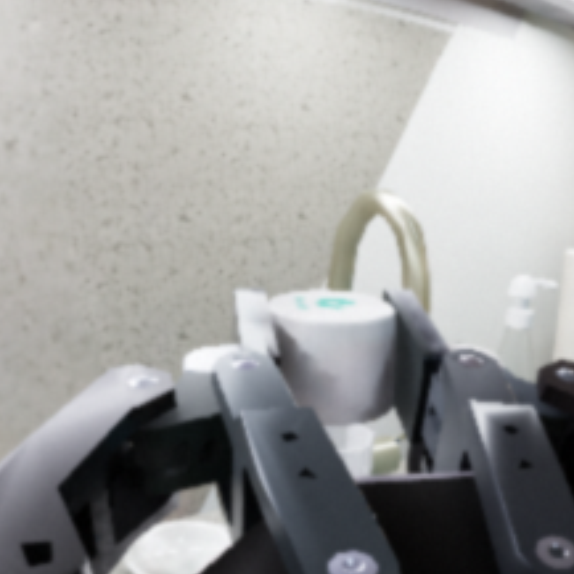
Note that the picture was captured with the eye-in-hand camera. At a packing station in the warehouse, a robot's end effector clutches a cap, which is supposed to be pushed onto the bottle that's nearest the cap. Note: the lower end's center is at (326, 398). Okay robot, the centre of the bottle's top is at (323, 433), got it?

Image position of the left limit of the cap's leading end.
(258, 394)
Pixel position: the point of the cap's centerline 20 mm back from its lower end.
(331, 318)
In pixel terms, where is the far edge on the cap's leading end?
(327, 375)
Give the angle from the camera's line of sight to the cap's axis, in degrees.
68 degrees
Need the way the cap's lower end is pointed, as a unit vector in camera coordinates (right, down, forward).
[-0.01, 0.96, 0.29]
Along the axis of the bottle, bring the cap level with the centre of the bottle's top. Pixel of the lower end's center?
(323, 447)
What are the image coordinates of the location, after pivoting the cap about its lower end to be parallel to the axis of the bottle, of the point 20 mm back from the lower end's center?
(331, 317)
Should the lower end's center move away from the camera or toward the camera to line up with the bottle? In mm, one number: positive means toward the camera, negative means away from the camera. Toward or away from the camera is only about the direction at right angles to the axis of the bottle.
-9
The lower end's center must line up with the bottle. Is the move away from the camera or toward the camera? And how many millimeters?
Away, 9 mm
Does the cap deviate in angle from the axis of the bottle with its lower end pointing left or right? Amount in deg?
0 degrees
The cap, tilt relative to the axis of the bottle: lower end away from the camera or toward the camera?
Away
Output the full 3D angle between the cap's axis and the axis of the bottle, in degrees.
4 degrees
